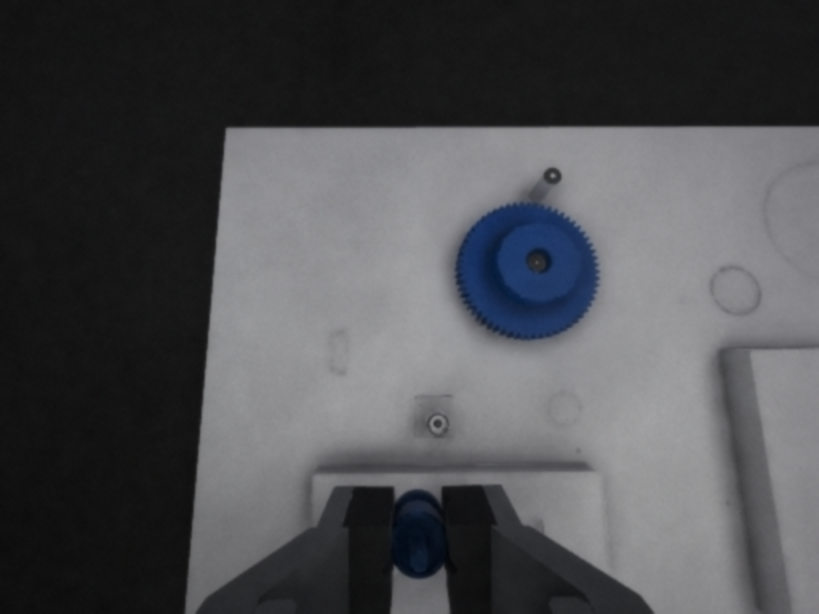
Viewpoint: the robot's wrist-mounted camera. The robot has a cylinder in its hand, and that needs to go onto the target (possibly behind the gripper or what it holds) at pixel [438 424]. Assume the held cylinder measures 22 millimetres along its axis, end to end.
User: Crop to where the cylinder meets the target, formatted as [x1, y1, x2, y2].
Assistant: [310, 374, 550, 614]
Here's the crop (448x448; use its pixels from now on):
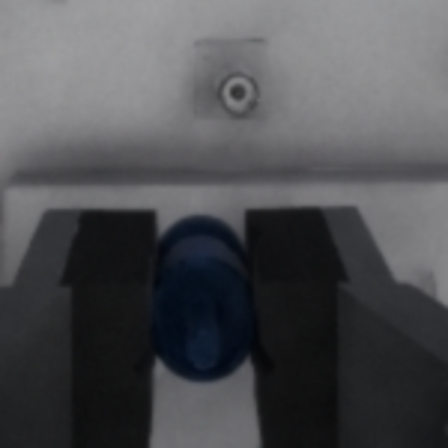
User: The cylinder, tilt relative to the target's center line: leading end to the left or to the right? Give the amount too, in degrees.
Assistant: 0°
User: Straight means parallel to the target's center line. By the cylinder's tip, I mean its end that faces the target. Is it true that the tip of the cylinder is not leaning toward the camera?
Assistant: Yes
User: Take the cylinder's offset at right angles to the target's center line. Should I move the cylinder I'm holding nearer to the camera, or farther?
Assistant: I should move it nearer.
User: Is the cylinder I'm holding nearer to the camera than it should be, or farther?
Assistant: It's farther than it should be.
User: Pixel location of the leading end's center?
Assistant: (199, 269)
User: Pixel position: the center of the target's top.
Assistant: (239, 94)
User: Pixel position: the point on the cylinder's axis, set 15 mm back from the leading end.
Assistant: (201, 318)
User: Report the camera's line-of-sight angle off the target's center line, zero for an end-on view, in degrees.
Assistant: 13
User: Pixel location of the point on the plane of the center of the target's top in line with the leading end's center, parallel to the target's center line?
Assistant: (193, 181)
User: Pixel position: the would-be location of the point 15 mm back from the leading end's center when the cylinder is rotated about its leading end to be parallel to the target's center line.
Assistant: (204, 331)
